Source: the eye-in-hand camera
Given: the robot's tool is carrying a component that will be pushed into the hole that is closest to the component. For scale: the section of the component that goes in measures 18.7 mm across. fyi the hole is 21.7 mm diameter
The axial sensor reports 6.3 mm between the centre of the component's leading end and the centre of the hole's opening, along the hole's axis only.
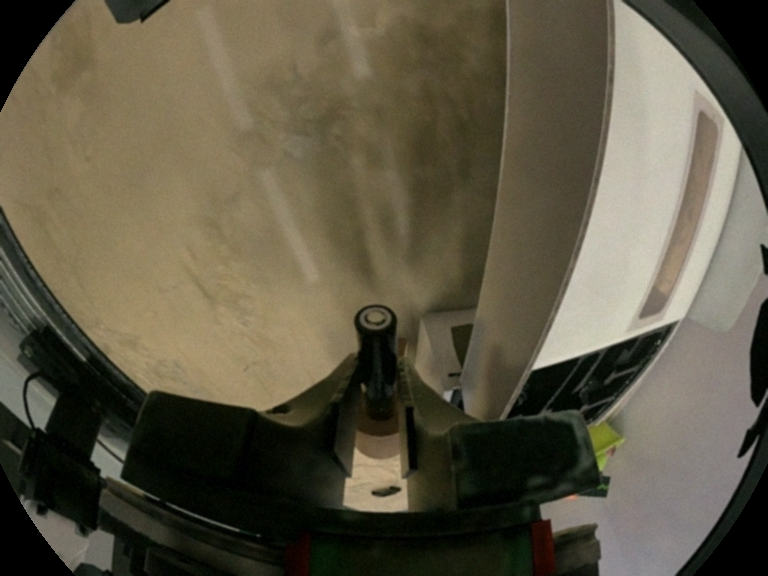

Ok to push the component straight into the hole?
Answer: Yes. It's lined up and straight, so push it straight in.
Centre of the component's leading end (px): (379, 398)
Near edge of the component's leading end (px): (380, 412)
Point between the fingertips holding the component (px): (378, 353)
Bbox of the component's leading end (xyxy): [363, 385, 395, 412]
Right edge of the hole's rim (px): (398, 404)
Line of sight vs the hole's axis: 30°
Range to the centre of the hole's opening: 17.7 cm
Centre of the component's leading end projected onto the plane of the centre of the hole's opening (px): (379, 404)
